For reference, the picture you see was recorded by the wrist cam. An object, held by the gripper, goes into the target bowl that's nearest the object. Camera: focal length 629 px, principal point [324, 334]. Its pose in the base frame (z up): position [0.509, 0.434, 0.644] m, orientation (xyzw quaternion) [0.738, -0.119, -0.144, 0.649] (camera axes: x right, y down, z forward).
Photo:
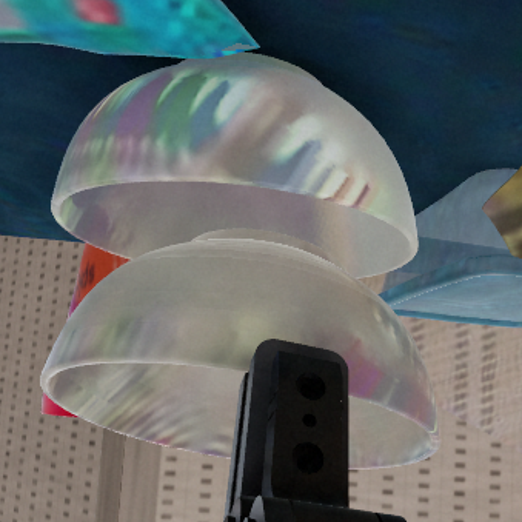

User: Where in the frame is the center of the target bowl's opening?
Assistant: [241, 242]
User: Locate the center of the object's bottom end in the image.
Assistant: [269, 270]
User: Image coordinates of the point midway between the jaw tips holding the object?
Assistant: [292, 390]
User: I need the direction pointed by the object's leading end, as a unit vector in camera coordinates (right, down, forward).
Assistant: [0.14, -0.92, 0.38]
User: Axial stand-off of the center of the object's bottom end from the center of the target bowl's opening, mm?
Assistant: 9 mm
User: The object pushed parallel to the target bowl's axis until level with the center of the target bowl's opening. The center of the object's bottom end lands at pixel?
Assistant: [271, 244]
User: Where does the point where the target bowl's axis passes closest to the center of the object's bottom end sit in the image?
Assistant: [239, 268]
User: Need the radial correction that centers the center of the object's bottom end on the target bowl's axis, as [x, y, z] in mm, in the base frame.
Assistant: [-9.8, 4.2, 0.0]
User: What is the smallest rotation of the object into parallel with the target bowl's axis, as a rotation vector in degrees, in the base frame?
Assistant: [16, -1, 0]
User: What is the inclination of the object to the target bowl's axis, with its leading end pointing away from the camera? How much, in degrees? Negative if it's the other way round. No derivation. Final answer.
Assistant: 15
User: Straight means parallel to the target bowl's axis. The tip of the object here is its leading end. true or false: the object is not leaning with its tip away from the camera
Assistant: false
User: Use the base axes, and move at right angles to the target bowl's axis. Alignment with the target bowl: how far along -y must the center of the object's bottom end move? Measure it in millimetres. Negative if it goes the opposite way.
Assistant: -4
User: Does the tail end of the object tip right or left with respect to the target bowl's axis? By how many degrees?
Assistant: 7° left
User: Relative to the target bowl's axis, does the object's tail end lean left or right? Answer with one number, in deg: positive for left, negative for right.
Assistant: 7
